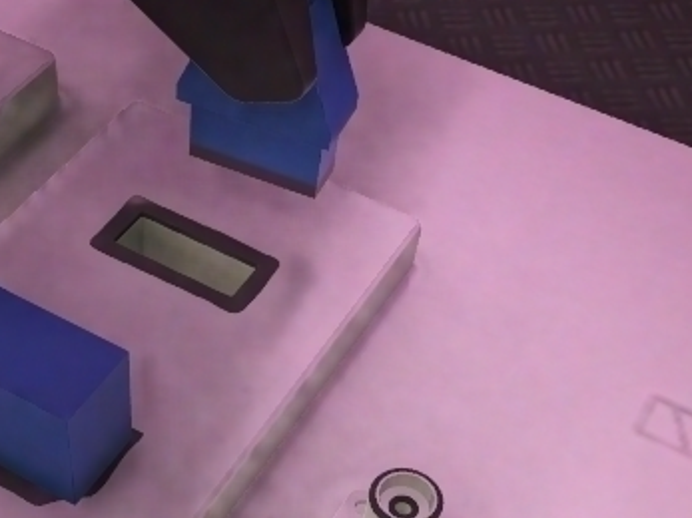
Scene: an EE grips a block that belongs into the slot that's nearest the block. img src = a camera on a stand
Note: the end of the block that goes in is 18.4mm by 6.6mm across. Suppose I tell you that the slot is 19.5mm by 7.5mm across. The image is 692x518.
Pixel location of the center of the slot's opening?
[185, 252]
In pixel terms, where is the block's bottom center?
[261, 162]
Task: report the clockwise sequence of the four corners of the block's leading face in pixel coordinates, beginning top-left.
[209, 127], [333, 169], [314, 199], [188, 155]
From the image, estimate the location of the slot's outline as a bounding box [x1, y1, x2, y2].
[111, 210, 259, 297]
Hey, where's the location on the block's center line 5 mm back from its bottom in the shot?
[263, 132]
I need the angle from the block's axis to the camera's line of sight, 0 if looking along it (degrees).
50°
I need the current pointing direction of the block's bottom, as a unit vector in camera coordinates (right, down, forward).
[-0.04, 0.60, 0.80]
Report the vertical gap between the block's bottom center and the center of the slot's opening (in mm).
11 mm
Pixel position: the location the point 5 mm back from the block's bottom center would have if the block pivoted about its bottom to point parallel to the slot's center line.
[263, 132]
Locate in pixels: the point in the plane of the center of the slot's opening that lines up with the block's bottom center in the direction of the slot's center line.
[255, 226]
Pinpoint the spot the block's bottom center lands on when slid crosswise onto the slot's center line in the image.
[187, 189]
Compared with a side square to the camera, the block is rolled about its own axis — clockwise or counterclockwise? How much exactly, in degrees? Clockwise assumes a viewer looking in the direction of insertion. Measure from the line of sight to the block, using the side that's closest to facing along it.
clockwise, 21°
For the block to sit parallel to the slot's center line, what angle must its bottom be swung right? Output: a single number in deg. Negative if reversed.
0
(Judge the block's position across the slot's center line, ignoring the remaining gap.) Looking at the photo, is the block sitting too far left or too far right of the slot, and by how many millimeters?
Too far right, 9 mm
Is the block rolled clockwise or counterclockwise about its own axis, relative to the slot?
counterclockwise
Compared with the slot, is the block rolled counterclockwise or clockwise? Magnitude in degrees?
counterclockwise, 6°
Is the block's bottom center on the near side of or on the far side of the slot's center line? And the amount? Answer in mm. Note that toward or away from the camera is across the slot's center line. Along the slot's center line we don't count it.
far side, 6 mm
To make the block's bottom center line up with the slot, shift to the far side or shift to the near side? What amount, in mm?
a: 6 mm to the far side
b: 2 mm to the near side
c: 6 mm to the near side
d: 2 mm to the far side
c
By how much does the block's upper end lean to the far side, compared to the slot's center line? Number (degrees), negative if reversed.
0
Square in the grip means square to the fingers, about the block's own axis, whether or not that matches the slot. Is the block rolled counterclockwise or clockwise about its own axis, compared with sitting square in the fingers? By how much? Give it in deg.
counterclockwise, 6°
